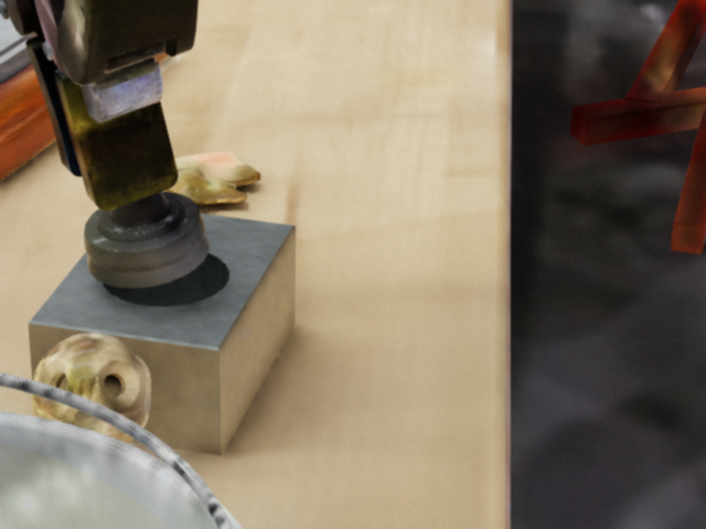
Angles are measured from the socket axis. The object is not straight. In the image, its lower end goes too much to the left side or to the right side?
right
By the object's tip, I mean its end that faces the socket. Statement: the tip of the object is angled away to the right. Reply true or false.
true
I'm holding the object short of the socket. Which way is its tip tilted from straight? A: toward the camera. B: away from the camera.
B
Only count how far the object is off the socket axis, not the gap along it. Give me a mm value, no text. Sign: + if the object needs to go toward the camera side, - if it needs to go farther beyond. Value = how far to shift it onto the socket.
-2
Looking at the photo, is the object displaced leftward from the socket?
Yes
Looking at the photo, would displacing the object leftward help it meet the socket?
No
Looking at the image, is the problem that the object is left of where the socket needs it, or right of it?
It's left of it.
